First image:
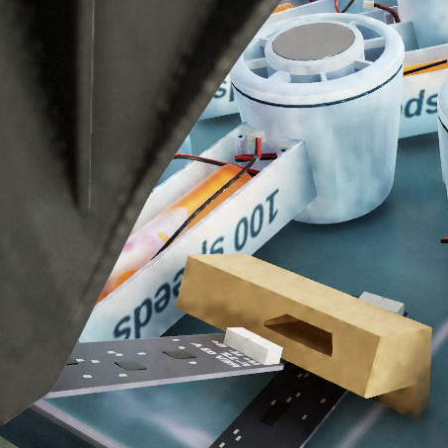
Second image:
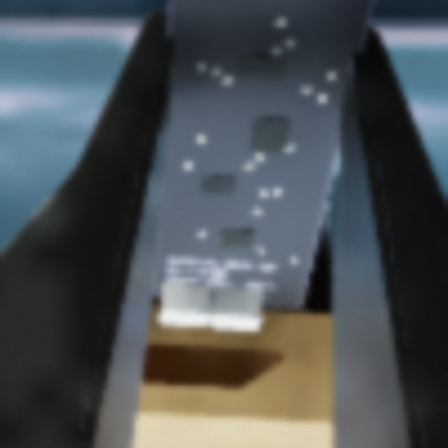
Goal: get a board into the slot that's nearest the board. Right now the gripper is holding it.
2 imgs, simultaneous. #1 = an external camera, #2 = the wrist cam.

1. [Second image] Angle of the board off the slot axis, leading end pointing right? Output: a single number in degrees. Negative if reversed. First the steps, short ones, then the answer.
Leading end at (226, 313)
50 mm back along its center line: (249, 162)
If it were straight, that would be at (214, 155)
The difference has a component of 34.5 px right
At about 8.95 px/mm, that's 34.5 / 8.95 = 3.9 mm
Its back end leans asin(3.9 / 50) = 4° that way, so its leading end points left
Answer: -4
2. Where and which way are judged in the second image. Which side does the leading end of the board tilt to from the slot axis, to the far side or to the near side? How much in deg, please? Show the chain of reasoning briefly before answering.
If it were straight, the board would be seen about 20° from end-on
It's seen about 19° from end-on
Its back end leans 20 - 19 = 1° to the near side, so its leading end points to the far side
Answer: 1 degree to the far side
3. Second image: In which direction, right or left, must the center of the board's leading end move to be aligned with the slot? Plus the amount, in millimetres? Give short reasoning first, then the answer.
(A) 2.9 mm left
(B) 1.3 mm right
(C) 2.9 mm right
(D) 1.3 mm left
Leading end at (226, 313), slot at (209, 366)
Gap along the axis ≈ 13.0 mm
Pushed straight in, it lands at (229, 347)
Its miss has a component of 21.5 px right
Scale that way ≈ 7.3 px/mm
Offset = 21.5 / 7.3 = 2.9 mm
Answer: A
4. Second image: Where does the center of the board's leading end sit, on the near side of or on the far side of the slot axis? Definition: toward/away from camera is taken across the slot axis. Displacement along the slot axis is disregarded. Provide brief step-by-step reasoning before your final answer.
The second image: leading end at (226, 313), slot at (209, 366)
The first image: leading end at (255, 343), slot at (298, 330)
Let g be the gap along the axis, d the offset away from the second image's camera, and s the offset to the right in the second image
s ≈ 2.9 mm
In the second image it looks 6.3 mm out along the axis: 0.31 g + 0.95 d - 0.02 s = 6.3
In the first image it looks 10.3 mm out along the axis: 0.56 g + 0.26 d + 0.79 s = 10.3
Solving: g = 13.2 mm, d = 2.4 mm
Answer: far side
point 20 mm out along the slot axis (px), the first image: (248, 338)
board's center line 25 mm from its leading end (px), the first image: (177, 349)
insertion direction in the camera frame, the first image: [0.62, 0.03, 0.79]
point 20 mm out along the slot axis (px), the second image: (203, 315)
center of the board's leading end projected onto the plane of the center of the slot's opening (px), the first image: (287, 338)
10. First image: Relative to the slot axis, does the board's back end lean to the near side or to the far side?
far side
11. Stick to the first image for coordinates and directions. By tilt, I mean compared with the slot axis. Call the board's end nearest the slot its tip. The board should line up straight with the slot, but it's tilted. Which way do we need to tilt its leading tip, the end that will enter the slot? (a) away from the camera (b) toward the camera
a
